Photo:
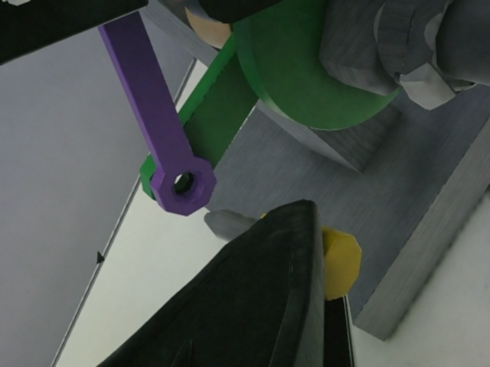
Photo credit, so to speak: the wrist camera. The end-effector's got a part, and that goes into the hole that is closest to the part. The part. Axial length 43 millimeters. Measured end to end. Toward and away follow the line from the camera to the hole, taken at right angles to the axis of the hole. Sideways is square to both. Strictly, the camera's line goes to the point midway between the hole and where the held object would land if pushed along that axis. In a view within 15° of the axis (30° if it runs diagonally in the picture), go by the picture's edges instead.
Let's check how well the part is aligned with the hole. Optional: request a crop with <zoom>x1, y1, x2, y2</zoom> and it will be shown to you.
<zoom>60, 120, 240, 300</zoom>
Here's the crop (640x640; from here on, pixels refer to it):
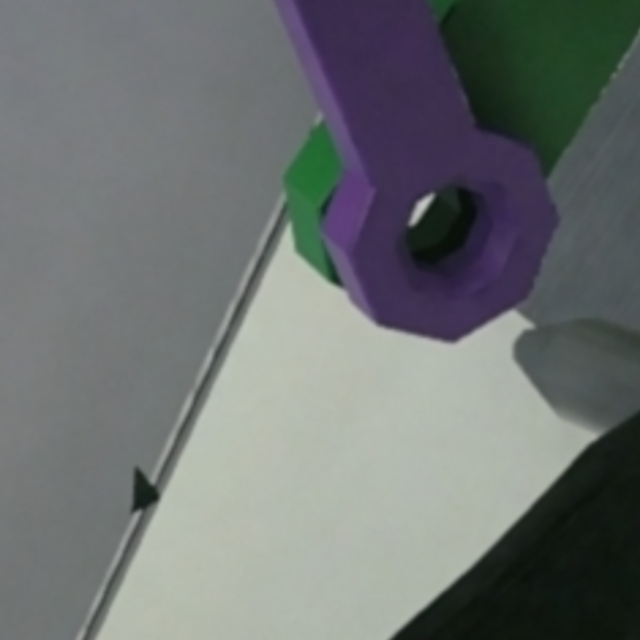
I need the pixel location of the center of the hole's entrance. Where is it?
(456, 237)
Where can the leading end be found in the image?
(525, 347)
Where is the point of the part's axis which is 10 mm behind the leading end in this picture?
(618, 382)
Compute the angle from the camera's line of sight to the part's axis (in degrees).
41.9°
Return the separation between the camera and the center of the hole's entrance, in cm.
17.1 cm
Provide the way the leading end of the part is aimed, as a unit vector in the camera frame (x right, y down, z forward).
[-0.67, -0.20, 0.72]
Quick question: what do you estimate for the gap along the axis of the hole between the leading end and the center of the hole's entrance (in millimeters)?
23.5 mm
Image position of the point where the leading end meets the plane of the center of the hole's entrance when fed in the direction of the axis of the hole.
(386, 237)
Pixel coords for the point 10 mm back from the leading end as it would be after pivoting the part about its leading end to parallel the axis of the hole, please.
(596, 402)
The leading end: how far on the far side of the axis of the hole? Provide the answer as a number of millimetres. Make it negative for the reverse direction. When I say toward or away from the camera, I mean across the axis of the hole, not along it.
-5.4
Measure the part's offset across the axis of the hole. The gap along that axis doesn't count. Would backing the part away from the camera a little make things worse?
No
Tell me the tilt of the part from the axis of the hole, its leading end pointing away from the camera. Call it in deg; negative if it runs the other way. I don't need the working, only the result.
-3.6
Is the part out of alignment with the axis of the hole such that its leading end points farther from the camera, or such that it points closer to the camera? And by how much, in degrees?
Closer, 3.6°
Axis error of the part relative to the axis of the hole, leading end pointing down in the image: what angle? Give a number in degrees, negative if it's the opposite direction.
11.4
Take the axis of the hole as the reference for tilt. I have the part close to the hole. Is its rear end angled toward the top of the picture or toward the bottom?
Top
